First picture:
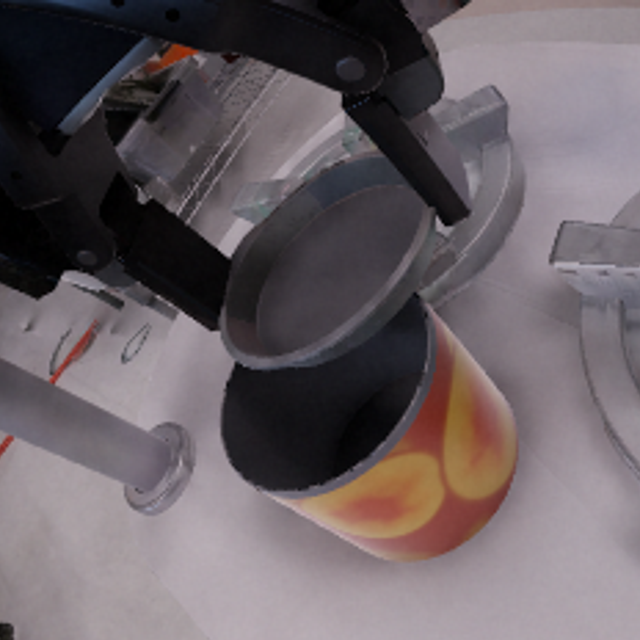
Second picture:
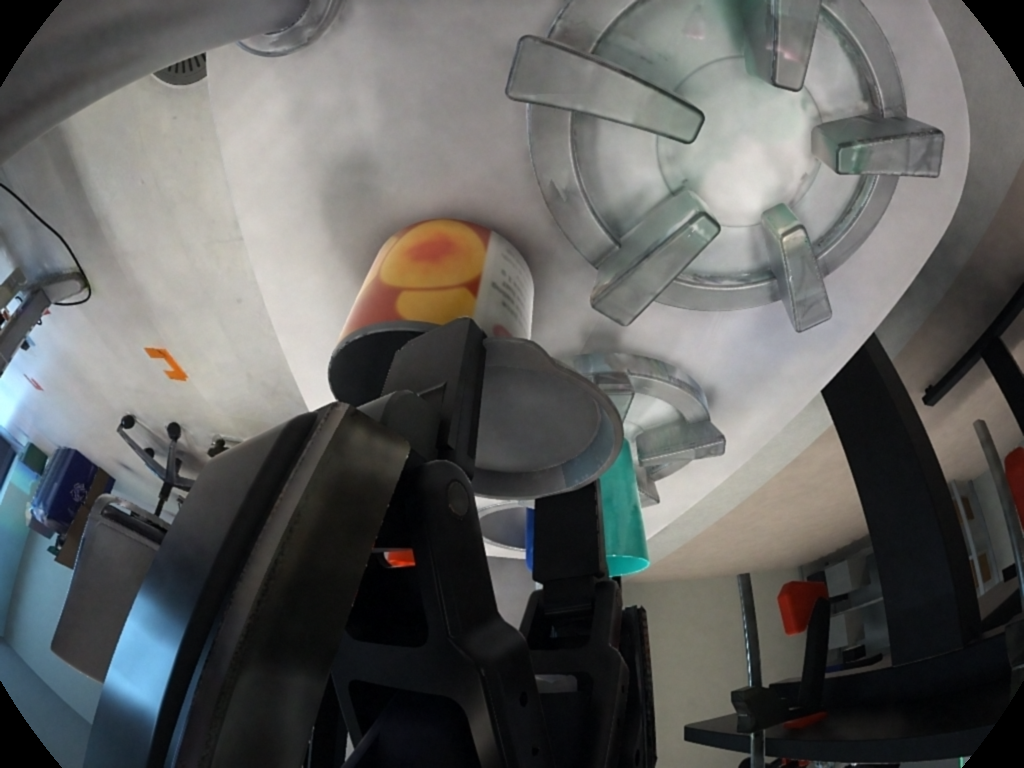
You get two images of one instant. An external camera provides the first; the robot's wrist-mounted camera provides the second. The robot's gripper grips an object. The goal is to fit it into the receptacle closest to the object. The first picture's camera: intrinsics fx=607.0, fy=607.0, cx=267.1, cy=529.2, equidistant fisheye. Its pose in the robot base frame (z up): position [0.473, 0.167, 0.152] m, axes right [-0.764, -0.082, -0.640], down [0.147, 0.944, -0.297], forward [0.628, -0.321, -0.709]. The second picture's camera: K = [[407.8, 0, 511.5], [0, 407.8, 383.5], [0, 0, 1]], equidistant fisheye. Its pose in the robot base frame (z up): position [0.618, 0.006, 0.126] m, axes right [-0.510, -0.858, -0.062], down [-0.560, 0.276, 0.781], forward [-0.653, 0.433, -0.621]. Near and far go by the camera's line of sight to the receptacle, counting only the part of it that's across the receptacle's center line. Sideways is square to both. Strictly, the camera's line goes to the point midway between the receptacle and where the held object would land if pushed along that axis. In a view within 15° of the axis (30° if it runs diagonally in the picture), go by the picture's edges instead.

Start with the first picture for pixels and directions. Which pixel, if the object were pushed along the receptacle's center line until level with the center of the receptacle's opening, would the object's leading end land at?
[353, 284]

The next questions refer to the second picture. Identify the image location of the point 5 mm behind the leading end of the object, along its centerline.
[503, 433]

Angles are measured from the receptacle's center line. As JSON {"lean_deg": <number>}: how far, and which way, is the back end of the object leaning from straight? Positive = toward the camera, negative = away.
{"lean_deg": 5}

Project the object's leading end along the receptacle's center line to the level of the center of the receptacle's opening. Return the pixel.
[506, 401]

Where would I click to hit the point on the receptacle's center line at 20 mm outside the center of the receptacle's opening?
[410, 458]

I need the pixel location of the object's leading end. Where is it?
[504, 419]

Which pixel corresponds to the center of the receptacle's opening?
[423, 401]

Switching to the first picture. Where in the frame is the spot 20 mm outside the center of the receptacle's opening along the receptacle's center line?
[260, 329]

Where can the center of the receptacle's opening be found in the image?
[314, 372]

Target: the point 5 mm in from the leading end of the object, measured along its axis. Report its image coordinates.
[326, 258]

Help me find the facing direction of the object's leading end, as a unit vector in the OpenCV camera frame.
[0.69, 0.32, 0.65]

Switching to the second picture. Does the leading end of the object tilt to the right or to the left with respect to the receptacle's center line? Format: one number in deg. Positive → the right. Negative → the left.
1

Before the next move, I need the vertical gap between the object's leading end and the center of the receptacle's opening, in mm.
6.4 mm

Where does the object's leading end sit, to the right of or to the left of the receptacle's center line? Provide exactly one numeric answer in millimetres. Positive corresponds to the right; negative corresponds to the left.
24.7

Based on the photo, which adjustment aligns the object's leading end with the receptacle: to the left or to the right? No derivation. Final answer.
Left

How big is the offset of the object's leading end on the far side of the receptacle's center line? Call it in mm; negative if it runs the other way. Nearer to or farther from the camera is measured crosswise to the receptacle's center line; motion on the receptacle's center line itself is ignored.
-7.1

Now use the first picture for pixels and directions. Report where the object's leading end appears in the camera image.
[339, 270]

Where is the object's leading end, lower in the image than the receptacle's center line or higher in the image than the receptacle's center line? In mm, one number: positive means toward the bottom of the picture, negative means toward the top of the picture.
-22.7

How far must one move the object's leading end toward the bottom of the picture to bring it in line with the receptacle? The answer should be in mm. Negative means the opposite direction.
22.7
